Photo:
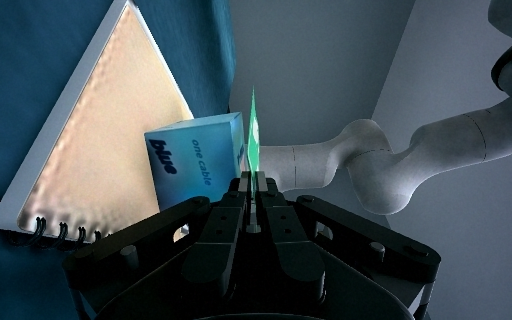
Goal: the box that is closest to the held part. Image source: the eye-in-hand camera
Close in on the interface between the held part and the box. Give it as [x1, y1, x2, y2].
[130, 60, 340, 270]
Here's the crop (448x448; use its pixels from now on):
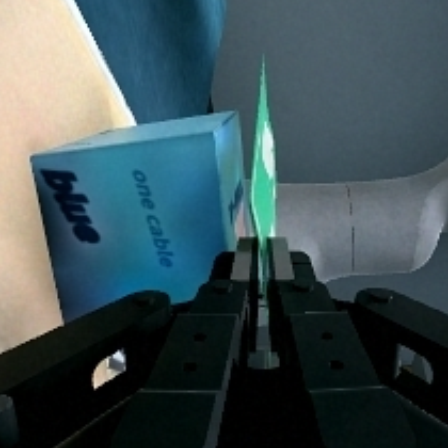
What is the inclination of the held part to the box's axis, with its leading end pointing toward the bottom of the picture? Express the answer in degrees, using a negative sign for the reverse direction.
-1
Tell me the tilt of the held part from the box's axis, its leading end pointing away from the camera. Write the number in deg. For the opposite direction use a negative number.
0
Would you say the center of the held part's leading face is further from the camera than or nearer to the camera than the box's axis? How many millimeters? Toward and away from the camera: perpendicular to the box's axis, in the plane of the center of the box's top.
Unclear from this view: somewhere between 20.0 mm nearer and 10.0 mm further. I'd look again from closer, or from another side.
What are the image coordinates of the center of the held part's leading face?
x=253, y=205
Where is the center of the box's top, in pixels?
x=237, y=205
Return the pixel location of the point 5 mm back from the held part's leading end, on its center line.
x=265, y=205
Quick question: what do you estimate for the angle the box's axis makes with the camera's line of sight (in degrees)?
83
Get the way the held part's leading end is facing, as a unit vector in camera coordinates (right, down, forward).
[-1.00, 0.03, 0.06]
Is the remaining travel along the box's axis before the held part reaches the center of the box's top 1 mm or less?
no
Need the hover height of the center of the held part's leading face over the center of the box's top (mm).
6.8
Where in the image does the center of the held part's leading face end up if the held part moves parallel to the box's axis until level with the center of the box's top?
x=237, y=206
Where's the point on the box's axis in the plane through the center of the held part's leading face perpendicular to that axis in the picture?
x=253, y=204
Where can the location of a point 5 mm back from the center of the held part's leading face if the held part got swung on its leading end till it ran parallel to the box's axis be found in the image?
x=265, y=205
